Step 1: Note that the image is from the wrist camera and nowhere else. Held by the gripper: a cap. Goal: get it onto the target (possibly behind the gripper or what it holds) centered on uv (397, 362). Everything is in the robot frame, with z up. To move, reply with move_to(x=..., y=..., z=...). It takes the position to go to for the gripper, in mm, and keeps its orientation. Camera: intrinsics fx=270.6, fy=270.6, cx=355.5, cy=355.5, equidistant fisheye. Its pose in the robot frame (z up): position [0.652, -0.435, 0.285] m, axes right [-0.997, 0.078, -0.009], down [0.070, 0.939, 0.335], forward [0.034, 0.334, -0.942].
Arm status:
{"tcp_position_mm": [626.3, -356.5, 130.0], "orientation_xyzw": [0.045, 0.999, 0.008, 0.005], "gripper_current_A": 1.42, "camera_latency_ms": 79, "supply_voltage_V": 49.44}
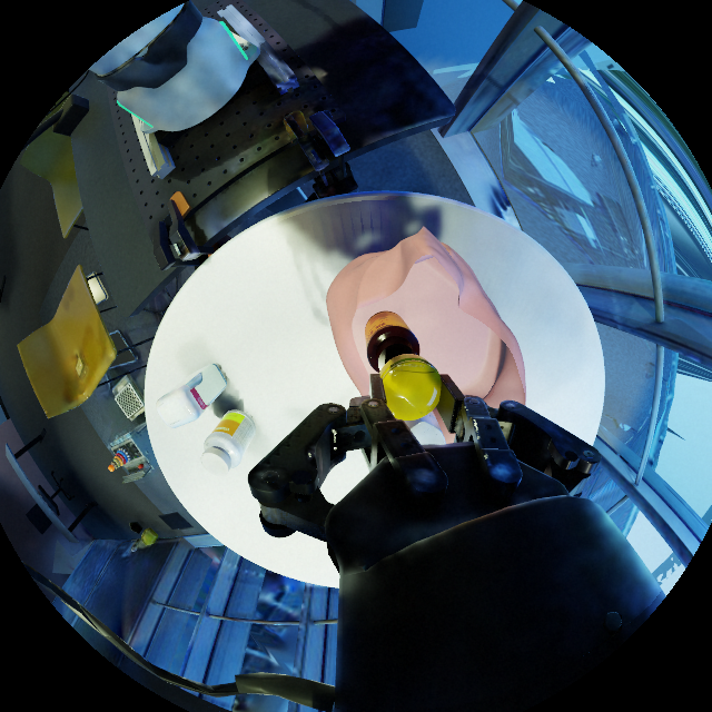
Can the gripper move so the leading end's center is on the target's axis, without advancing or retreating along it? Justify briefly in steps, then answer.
Now at [626.3, -356.5, 130.0]
Move by [-0.1, 3.4, 0.0]
x: 626.3 - 0.1 = 626.2
y: -356.5 + 3.4 = -353.1
z: 130.0 + 0.0 = 130.0
Answer: move_to(x=626.2, y=-353.1, z=130.0)
